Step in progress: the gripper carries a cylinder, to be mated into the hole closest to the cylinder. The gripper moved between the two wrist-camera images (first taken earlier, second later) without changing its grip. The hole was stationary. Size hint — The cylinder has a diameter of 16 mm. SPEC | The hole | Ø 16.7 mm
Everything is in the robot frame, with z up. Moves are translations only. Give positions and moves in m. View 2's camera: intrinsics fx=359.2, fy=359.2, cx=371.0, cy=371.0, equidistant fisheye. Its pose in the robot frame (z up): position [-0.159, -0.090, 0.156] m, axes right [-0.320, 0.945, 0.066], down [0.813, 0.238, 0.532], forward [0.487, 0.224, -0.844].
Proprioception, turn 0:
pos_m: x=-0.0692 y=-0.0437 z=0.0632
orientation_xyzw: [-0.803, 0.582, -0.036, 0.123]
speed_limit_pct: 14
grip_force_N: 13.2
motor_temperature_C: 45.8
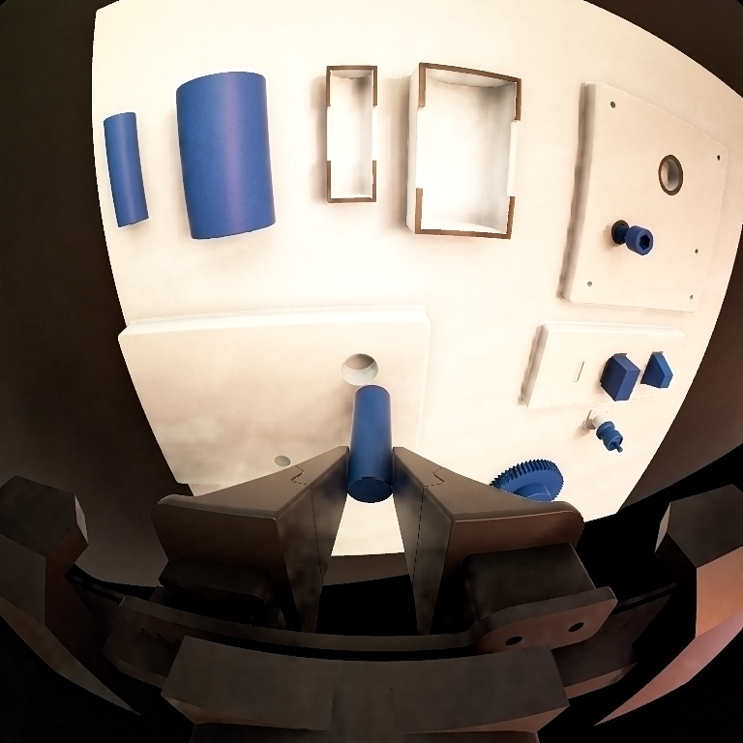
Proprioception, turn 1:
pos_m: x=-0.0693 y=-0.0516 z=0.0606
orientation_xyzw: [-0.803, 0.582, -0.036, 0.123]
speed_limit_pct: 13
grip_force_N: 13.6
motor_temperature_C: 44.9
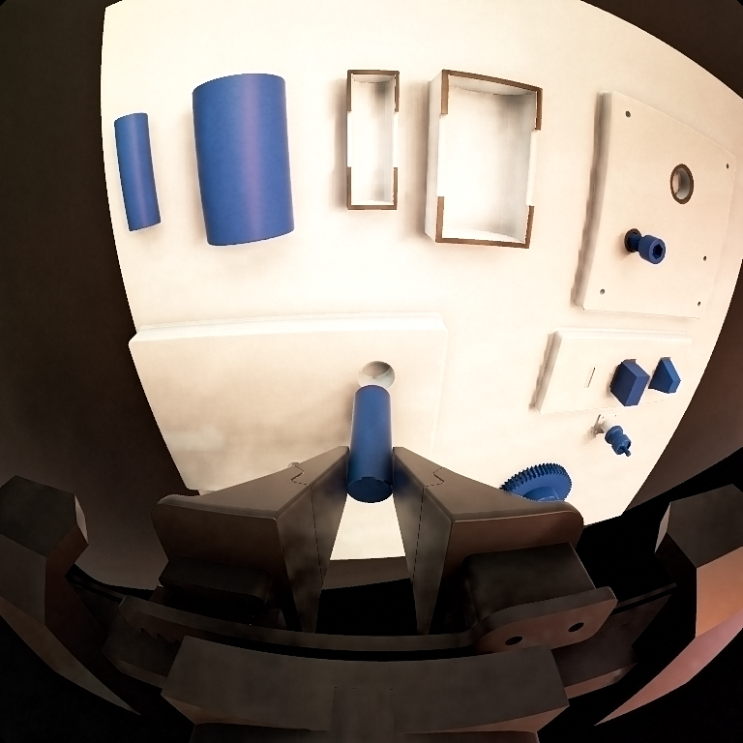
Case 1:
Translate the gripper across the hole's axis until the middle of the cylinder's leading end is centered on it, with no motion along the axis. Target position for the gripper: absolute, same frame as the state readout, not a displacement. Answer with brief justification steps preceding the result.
Now at x=-0.0693 y=-0.0516 z=0.0606
Move by x=-0.0055 y=0.0007 z=0.0000
x: -0.0693 - 0.0055 = -0.0748
y: -0.0516 + 0.0007 = -0.0509
z: 0.0606 + 0.0000 = 0.0606
Answer: x=-0.0748 y=-0.0509 z=0.0606
